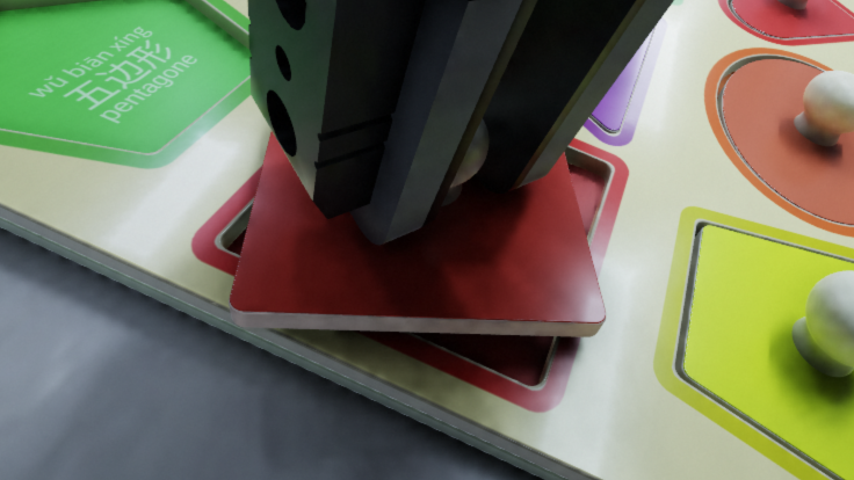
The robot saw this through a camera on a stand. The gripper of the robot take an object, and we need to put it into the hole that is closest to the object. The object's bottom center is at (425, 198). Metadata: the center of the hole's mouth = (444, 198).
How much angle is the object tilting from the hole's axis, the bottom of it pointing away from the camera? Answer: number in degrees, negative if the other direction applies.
-2
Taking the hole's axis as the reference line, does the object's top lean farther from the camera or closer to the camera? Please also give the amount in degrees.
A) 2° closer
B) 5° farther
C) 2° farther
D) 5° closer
C
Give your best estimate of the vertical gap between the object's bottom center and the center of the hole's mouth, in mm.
2.2 mm
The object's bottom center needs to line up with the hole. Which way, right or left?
Right
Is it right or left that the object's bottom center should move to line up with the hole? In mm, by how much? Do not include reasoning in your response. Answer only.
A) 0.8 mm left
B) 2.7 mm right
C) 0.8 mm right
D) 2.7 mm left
B
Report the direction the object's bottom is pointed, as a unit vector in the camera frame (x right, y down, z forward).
[-0.21, 0.66, 0.72]
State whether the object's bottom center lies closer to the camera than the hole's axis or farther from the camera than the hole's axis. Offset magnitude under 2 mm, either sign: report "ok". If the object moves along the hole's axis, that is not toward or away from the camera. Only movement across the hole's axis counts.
Closer
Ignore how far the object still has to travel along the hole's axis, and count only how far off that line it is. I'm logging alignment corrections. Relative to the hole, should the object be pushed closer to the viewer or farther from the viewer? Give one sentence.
It should be pushed farther from the viewer.
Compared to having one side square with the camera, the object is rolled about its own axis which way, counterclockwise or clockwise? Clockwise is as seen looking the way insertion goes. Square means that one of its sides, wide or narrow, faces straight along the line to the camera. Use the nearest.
Counterclockwise
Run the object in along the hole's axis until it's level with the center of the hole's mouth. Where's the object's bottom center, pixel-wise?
(423, 209)
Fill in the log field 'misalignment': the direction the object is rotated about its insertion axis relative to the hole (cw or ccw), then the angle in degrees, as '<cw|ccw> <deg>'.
ccw 25
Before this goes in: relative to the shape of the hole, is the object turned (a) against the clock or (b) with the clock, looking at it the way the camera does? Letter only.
a
